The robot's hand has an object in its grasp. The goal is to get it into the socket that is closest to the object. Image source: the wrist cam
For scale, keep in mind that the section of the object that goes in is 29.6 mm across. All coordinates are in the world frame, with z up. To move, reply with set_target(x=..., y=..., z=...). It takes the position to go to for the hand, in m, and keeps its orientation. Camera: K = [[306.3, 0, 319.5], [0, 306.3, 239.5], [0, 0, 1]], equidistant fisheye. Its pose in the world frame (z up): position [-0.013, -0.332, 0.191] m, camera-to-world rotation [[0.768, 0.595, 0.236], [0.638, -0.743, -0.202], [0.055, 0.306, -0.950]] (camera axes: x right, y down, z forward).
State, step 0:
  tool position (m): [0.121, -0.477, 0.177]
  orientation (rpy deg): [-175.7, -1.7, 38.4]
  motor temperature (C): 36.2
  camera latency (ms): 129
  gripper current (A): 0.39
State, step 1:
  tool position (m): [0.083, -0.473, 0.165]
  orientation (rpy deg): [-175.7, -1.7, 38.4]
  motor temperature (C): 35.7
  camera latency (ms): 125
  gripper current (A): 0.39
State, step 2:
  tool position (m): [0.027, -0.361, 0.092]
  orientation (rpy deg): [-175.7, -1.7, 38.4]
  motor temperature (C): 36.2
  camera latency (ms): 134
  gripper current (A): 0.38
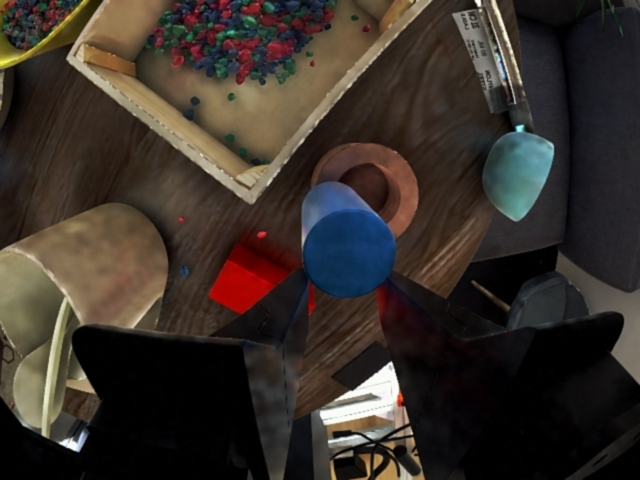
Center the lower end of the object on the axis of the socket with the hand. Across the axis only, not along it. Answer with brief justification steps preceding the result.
Now at [0.027, -0.361, 0.092]
Move by [0.010, 0.017, 0.000]
x: 0.027 + 0.010 = 0.037
y: -0.361 + 0.017 = -0.344
z: 0.092 + 0.000 = 0.092
=> set_target(x=0.037, y=-0.344, z=0.092)

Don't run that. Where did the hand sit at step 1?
[0.083, -0.473, 0.165]
